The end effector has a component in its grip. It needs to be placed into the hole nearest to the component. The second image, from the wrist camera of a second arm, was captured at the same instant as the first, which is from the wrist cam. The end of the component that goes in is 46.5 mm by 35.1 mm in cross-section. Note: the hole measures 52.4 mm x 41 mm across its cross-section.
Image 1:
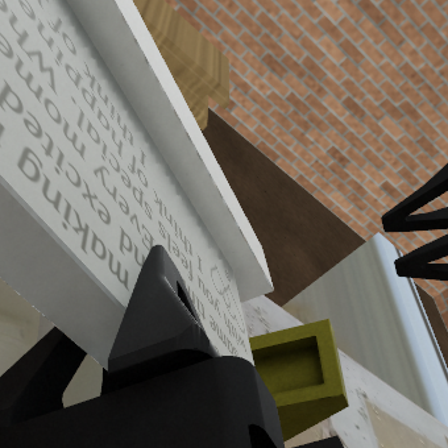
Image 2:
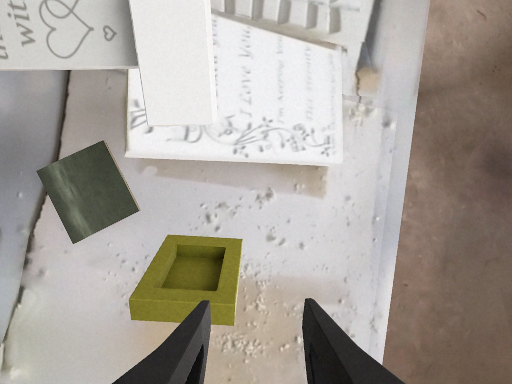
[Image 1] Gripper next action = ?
Tilt the component's tail end 4° to the far side, pivoting on its leading end. Twist it 6° clockwise, as seen from its tail end. Shift the component 2.9 mm right. Then push it straight in.
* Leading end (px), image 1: (231, 282)
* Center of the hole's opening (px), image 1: (284, 366)
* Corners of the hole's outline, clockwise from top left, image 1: (247, 351), (316, 335), (324, 383), (251, 398)
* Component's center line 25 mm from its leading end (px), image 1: (215, 257)
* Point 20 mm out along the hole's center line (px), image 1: (275, 351)
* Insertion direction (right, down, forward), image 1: [0.42, 0.61, 0.67]
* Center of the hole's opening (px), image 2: (193, 265)
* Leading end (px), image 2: (186, 120)
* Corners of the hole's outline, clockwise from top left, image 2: (175, 244), (226, 247), (216, 291), (153, 287)
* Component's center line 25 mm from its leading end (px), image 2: (182, 75)
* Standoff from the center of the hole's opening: 102.6 mm
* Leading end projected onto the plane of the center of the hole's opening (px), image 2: (190, 263)
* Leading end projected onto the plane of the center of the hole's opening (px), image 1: (281, 370)
